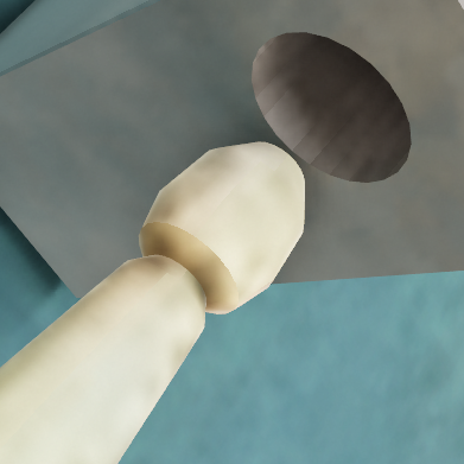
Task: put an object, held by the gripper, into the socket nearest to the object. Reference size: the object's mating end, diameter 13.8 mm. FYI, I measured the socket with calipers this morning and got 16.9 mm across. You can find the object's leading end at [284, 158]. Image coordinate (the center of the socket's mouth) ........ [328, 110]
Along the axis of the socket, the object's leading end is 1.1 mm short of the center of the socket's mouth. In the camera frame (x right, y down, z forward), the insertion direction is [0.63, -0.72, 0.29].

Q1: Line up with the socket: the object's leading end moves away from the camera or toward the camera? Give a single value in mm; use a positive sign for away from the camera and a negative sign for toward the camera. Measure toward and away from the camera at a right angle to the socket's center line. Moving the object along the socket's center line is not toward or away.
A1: -8.7
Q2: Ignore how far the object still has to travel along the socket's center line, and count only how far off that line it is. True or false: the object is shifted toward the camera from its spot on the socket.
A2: False
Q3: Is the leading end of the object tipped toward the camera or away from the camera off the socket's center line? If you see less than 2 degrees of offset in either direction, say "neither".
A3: neither
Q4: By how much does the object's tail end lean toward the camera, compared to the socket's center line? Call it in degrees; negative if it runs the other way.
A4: 1
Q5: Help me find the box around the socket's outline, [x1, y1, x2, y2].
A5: [251, 32, 411, 182]
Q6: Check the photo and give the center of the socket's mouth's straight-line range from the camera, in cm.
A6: 11.3 cm
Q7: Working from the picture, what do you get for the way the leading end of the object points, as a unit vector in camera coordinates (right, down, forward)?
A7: [0.63, -0.72, 0.30]
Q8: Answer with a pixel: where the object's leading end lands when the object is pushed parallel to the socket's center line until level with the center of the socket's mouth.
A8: [290, 151]
